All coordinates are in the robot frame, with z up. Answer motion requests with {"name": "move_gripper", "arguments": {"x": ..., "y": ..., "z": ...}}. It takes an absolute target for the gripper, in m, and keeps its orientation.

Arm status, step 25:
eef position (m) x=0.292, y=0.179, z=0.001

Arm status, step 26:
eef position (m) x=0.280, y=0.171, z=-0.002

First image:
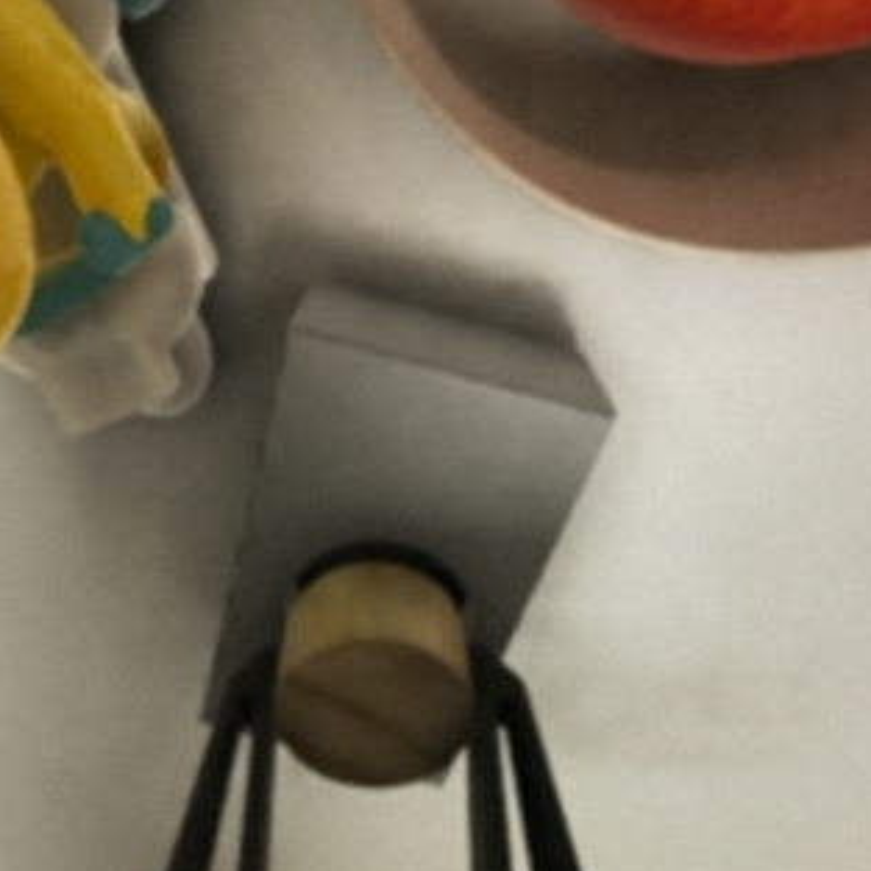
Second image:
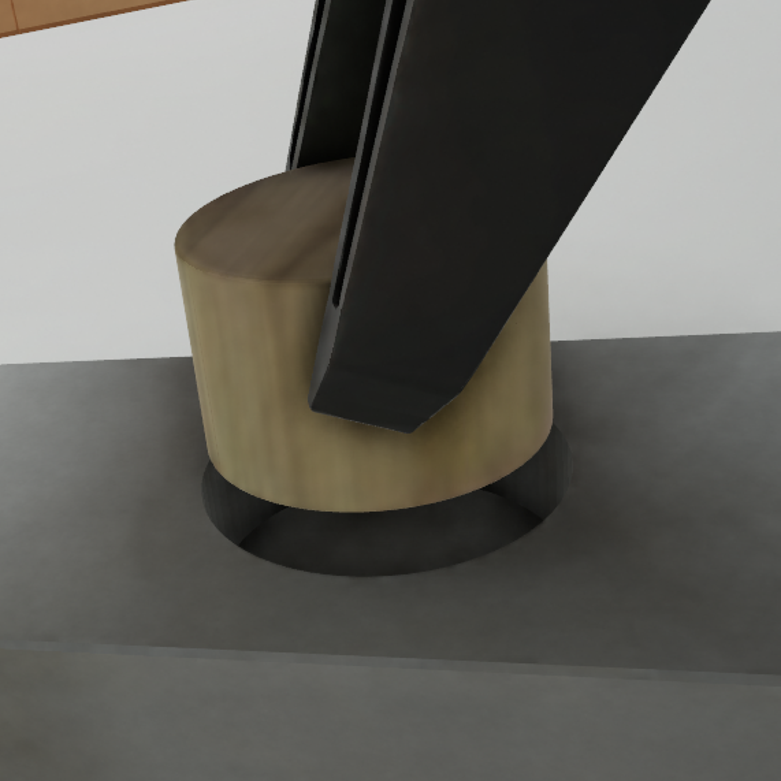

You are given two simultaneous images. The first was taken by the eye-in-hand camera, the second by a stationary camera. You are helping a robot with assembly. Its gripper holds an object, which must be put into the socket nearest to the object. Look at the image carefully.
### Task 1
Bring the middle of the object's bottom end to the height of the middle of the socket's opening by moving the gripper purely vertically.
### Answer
{"name": "move_gripper", "arguments": {"x": 0.280, "y": 0.171, "z": -0.007}}
